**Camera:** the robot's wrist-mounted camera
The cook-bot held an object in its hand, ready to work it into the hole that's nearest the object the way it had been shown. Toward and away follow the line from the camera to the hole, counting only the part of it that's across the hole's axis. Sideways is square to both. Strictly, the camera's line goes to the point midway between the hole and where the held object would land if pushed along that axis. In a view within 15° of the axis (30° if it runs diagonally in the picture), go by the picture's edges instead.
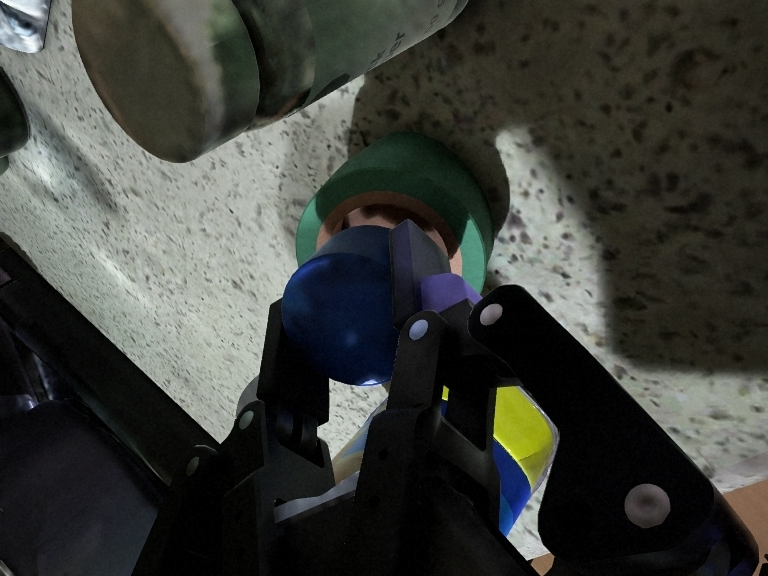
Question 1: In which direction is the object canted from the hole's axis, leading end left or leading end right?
right

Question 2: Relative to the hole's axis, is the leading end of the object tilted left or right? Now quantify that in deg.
right, 4°

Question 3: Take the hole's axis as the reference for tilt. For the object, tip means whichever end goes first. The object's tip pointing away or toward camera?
away

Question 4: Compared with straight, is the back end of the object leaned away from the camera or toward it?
Toward the camera

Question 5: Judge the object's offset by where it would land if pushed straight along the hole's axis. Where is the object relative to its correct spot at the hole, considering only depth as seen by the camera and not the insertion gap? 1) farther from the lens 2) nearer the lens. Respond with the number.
2

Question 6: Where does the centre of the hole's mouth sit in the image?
[387, 262]

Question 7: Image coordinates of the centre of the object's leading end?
[375, 286]

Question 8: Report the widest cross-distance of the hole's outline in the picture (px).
124 px

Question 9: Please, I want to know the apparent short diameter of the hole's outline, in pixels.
107 px

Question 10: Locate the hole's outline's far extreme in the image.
[365, 308]

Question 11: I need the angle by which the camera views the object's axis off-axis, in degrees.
29°

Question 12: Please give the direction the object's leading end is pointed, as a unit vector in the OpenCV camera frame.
[0.27, -0.40, 0.88]

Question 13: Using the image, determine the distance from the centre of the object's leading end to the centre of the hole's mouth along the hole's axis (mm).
18.3 mm

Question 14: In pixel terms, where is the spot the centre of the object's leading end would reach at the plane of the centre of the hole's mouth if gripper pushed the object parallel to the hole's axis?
[388, 260]

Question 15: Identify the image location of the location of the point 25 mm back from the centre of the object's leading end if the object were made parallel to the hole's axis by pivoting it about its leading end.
[355, 328]

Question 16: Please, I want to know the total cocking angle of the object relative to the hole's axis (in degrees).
6°
